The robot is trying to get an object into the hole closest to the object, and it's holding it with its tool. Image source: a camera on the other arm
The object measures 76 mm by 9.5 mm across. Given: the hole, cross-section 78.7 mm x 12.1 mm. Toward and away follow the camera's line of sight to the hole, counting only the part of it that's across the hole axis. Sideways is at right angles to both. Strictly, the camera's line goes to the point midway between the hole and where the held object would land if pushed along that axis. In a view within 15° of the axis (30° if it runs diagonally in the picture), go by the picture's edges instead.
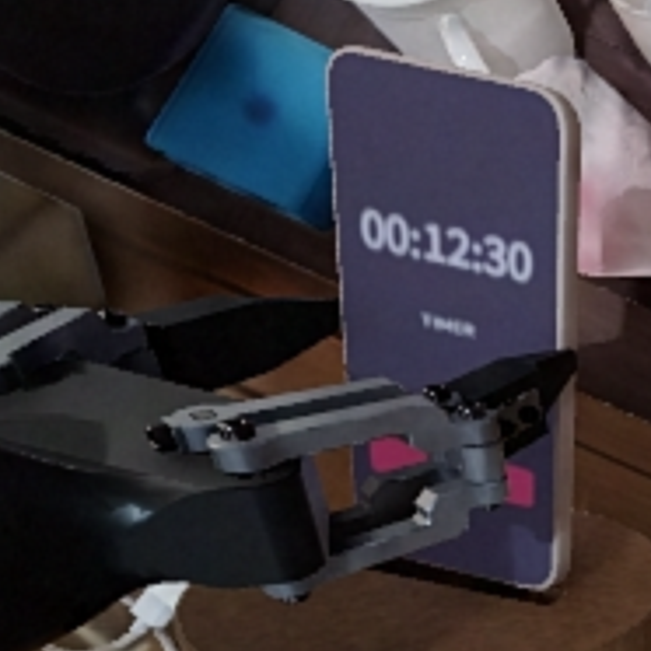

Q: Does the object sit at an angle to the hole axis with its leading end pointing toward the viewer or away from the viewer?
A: Toward
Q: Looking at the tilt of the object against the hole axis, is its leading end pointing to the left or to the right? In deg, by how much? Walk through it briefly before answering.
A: Leading end at (464,570)
50 mm back along its center line: (461,433)
If it were straight, that would be at (448,436)
The difference has a component of 13.6 px to the right
At about 3.55 px/mm, that's 13.6 / 3.55 = 3.8 mm
Its back end leans asin(3.8 / 50) = 4° that way, so its leading end points to the left
Final answer: 4° left
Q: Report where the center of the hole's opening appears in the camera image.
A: (453,576)
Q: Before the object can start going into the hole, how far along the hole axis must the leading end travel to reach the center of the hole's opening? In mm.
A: 0.7 mm
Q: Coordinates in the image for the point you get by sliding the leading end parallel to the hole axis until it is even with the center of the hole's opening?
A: (464,572)
